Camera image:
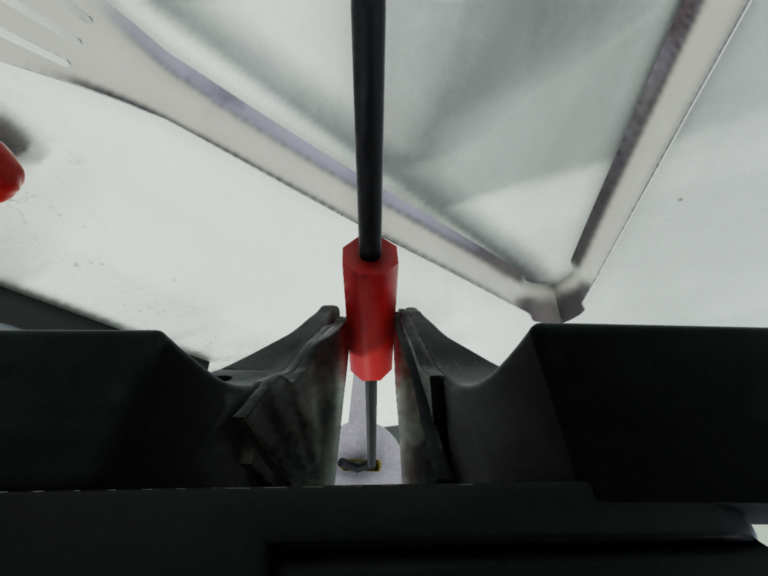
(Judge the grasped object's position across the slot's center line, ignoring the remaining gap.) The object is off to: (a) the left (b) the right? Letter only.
a
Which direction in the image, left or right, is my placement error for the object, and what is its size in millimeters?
Left, 1.3 mm
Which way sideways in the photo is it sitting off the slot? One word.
left
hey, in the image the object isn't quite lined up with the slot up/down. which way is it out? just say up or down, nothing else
down
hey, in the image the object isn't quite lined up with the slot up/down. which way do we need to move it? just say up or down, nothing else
up
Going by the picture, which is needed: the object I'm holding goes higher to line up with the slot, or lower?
higher
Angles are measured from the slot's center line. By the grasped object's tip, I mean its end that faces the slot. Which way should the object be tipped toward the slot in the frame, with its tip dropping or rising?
rising
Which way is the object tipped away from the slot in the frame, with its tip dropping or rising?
dropping
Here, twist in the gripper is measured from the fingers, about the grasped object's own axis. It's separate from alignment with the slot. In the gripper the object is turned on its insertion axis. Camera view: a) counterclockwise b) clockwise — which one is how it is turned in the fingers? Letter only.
a
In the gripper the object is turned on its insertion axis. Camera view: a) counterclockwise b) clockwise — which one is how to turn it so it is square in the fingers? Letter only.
b
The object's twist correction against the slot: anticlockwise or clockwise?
The twist correction is clockwise.
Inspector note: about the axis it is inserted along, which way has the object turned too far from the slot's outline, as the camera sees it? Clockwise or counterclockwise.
counterclockwise
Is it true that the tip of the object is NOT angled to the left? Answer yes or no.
yes
